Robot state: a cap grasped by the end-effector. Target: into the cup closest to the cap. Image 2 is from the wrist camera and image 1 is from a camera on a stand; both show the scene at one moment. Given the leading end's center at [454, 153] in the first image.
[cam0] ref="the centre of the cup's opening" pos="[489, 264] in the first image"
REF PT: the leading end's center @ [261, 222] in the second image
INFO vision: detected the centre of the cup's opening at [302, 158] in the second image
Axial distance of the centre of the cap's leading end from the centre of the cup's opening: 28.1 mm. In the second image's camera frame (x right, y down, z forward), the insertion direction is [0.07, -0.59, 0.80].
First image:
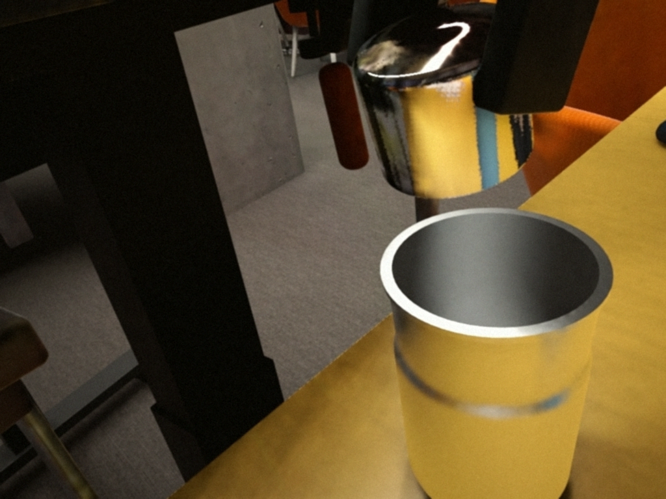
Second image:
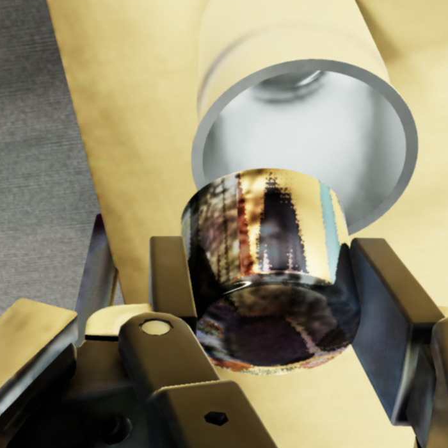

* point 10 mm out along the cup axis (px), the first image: [490, 232]
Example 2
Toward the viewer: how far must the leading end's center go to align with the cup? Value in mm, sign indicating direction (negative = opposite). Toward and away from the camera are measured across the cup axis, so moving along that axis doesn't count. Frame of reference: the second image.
-2.9
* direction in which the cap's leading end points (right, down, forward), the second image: [0.05, -0.74, 0.67]
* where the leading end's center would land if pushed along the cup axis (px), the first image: [455, 246]
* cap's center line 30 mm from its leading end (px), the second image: [270, 331]
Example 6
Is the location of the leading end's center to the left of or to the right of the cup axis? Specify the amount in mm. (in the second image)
left, 12.0 mm
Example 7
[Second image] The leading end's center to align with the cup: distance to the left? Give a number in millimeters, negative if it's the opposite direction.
-12.0
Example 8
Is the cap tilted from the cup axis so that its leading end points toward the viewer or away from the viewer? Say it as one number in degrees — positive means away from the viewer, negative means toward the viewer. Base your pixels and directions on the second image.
-12
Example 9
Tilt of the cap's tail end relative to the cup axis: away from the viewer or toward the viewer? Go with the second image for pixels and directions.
away
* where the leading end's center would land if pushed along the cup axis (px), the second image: [254, 156]
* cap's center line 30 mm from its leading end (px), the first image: [434, 37]
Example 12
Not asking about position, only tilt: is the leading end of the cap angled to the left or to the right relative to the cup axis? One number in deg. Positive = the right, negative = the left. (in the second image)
1
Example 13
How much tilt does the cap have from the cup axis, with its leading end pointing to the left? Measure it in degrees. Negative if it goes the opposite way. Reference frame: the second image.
-1
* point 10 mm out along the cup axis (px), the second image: [306, 180]
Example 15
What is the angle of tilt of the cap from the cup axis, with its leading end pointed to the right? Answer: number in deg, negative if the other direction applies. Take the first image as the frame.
7
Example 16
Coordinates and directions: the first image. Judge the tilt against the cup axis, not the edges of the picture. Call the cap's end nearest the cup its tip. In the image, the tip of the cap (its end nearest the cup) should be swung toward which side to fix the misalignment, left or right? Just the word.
left
